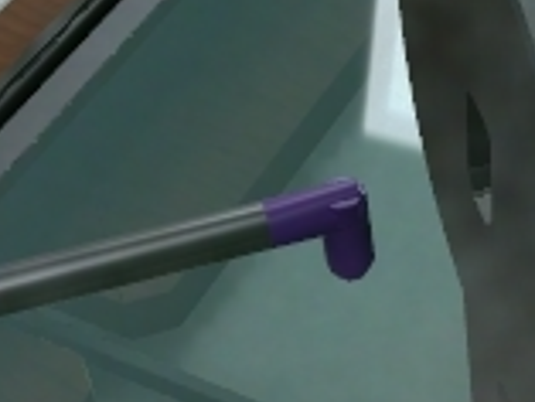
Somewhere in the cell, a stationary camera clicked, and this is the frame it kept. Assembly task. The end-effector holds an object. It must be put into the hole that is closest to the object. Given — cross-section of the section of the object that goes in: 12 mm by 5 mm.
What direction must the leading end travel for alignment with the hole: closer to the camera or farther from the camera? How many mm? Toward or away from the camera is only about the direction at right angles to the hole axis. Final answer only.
4.0 mm closer
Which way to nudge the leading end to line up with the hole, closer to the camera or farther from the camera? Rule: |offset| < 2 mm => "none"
closer
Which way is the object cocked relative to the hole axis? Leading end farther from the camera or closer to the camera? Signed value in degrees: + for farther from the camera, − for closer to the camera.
-1
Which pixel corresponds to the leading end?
[369, 225]
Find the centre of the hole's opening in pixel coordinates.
[479, 161]
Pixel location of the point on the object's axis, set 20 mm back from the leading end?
[182, 271]
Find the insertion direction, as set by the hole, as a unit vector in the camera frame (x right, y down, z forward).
[0.96, -0.25, 0.13]
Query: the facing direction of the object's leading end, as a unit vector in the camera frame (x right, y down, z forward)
[0.96, -0.25, 0.12]
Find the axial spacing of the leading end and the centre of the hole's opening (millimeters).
12.2
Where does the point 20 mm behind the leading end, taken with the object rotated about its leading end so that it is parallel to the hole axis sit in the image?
[182, 272]
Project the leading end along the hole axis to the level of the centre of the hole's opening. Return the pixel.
[479, 197]
